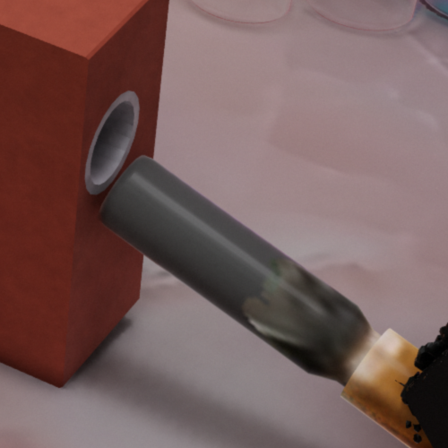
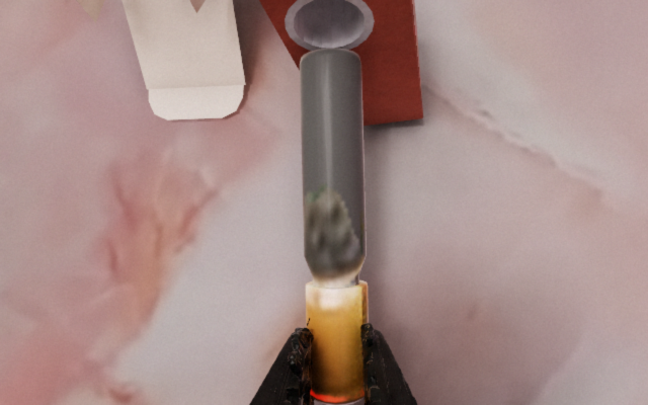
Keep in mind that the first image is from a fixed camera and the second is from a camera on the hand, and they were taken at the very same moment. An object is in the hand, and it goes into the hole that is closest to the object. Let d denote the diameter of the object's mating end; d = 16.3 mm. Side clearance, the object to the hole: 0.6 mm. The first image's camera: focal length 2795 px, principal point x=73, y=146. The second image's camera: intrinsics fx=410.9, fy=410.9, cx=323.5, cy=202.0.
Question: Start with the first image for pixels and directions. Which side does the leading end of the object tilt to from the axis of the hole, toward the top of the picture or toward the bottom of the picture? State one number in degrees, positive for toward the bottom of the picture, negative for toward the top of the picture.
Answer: -14
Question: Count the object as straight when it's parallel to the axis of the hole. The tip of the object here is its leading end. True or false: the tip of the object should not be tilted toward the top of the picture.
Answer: True
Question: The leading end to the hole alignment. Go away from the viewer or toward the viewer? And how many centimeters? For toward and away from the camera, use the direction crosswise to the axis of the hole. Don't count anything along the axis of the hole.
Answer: Toward, 0.40 cm
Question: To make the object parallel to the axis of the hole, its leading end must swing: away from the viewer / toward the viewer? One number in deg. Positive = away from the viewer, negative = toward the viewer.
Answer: 8
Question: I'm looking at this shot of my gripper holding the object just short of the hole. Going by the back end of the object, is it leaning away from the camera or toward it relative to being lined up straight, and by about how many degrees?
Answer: Away from the camera, 8°
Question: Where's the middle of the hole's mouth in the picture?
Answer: x=112, y=142
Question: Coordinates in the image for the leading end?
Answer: x=121, y=187
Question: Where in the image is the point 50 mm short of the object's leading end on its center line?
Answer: x=326, y=335
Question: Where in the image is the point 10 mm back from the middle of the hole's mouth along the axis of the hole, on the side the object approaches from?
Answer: x=157, y=160
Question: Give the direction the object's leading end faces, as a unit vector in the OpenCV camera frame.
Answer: [-0.79, -0.57, 0.21]
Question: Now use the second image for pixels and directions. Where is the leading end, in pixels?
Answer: x=330, y=59
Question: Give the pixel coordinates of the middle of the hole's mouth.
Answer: x=329, y=25
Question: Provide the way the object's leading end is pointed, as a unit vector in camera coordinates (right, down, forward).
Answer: [-0.02, -1.00, 0.01]
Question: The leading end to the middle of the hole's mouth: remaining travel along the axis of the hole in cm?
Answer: 0.37 cm
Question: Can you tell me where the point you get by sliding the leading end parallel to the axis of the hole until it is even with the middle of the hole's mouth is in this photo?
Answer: x=330, y=47
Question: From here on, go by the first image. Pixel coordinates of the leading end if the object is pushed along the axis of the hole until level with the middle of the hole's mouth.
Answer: x=104, y=180
